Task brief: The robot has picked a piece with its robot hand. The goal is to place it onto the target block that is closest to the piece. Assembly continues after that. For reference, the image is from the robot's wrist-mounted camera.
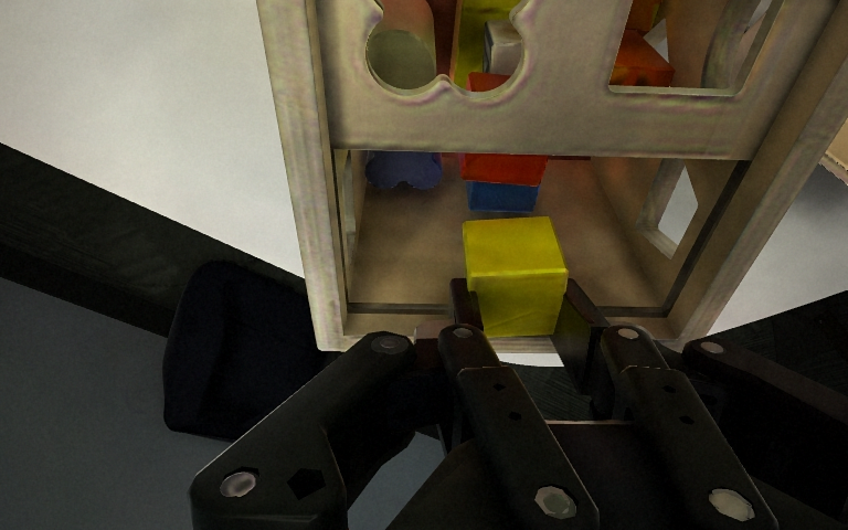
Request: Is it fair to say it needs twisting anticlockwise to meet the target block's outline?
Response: No
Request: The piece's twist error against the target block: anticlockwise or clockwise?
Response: The twist error is anticlockwise.
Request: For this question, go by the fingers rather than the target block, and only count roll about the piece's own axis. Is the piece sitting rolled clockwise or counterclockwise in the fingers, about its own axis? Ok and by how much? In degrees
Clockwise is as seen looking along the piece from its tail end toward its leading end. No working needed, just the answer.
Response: Counterclockwise, 6°
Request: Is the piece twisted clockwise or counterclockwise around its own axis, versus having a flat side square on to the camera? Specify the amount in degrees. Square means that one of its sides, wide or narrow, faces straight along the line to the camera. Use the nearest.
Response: Clockwise, 10°
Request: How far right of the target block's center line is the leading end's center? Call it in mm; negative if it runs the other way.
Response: -5.9
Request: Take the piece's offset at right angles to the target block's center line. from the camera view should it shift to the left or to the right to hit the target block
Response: to the right
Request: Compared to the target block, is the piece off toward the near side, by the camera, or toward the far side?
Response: Toward the near side, 2.7 mm.
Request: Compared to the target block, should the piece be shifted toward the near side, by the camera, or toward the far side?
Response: Toward the far side, 2.7 mm.
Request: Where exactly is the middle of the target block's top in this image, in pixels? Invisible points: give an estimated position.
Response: [506, 184]
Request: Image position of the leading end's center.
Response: [505, 250]
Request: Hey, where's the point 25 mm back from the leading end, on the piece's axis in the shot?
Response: [514, 300]
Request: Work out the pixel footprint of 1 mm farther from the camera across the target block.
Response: 1.9
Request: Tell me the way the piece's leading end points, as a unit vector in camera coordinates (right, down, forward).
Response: [0.00, -0.66, 0.75]
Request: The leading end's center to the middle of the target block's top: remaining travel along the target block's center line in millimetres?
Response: 44.5 mm
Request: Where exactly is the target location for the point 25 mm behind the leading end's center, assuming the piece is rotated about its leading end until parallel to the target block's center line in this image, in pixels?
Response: [515, 301]
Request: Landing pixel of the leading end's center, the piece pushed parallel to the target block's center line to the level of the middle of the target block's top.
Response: [491, 183]
